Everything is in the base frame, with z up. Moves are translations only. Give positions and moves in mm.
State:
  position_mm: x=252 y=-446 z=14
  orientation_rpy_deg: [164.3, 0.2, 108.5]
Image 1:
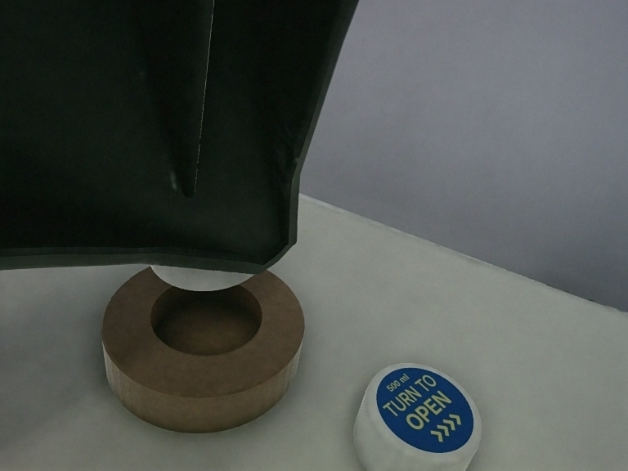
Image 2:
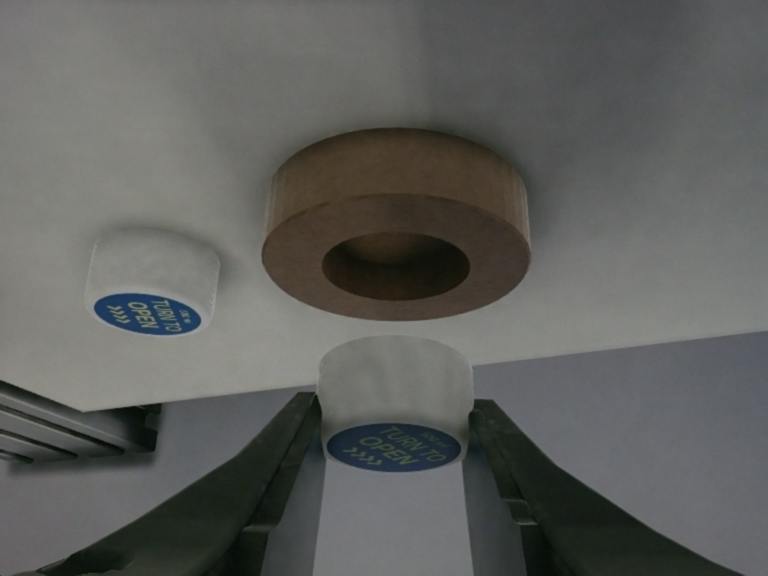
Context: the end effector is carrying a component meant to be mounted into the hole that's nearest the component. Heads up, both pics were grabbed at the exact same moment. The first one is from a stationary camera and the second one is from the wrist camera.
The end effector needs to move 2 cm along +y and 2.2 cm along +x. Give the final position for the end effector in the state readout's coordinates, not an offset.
x=274 y=-426 z=14

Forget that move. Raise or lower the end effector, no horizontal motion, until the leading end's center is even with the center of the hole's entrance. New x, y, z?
x=252 y=-446 z=-9
